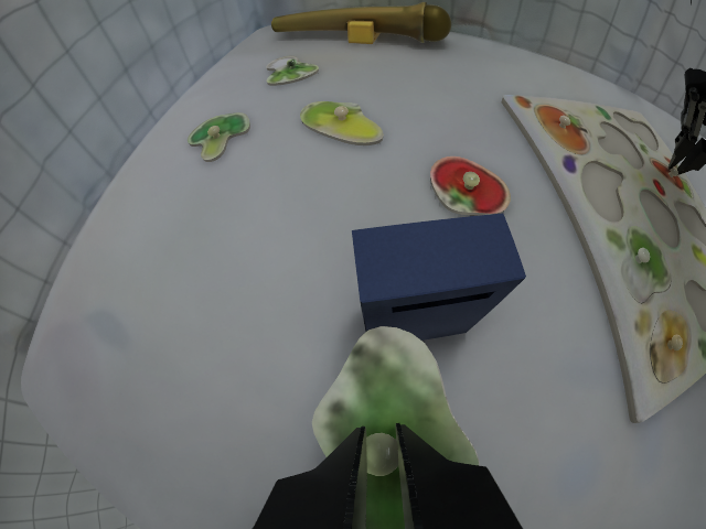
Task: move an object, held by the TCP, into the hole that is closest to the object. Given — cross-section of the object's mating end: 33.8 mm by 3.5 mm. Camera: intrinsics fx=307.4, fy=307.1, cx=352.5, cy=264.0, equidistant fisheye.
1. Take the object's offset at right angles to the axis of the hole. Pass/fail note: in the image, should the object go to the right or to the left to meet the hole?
To the right

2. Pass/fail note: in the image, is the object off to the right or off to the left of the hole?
Off to the left

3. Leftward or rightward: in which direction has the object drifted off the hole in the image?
Leftward

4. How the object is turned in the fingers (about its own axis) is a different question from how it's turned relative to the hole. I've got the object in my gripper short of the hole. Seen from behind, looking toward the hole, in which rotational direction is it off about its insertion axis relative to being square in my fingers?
Counter-clockwise

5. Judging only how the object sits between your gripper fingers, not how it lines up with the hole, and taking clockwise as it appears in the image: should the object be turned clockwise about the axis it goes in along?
Yes

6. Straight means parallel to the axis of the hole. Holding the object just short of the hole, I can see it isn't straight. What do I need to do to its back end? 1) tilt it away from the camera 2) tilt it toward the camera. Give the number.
1

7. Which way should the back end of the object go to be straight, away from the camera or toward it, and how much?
Away from the camera, 12 degrees.

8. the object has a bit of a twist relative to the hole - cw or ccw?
ccw

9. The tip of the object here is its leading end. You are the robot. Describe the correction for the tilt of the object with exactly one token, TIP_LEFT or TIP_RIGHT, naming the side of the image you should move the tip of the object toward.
TIP_RIGHT

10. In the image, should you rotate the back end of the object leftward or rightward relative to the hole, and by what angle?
Leftward, 2°

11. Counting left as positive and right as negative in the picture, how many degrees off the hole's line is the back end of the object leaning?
-2°
